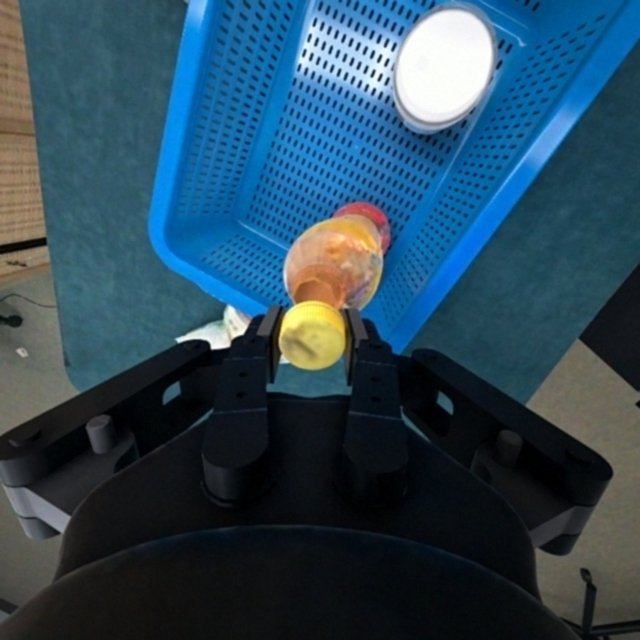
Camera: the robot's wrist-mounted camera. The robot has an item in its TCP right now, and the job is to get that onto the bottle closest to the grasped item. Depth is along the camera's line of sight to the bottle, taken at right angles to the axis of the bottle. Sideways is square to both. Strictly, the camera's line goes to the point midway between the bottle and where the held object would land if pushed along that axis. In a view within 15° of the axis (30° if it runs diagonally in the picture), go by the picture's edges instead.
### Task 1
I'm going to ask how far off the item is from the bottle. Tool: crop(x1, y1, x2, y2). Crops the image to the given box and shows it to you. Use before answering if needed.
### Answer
crop(260, 260, 390, 390)
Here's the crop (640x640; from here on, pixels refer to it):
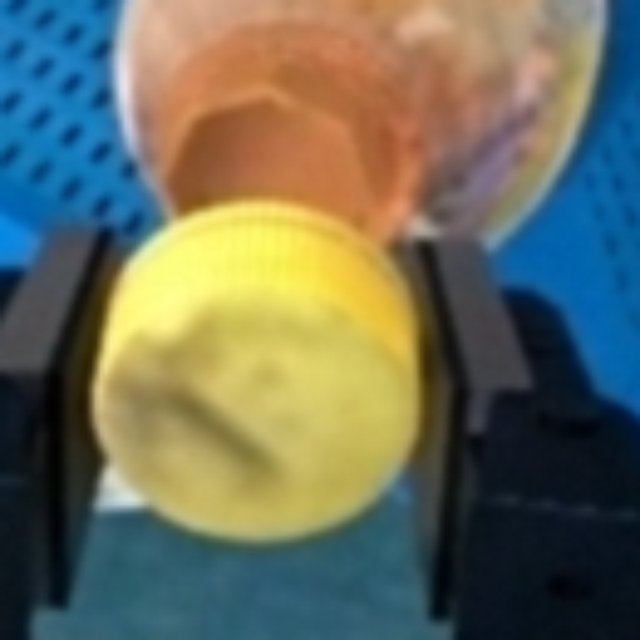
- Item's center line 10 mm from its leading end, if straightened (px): (237, 385)
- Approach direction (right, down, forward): [0.21, -0.41, 0.89]
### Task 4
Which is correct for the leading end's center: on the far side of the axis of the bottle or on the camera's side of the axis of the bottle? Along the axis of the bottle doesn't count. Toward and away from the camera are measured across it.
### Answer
Far side
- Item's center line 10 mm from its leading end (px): (259, 397)
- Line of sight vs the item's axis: 33°
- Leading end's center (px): (262, 338)
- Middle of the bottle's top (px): (261, 194)
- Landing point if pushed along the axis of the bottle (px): (306, 252)
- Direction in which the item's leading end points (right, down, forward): [0.00, -0.52, 0.85]
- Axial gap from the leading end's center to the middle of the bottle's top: 22 mm
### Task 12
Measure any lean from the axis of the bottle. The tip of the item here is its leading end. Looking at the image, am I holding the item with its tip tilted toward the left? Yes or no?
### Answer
Yes
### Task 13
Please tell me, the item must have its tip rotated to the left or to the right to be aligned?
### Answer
To the right.
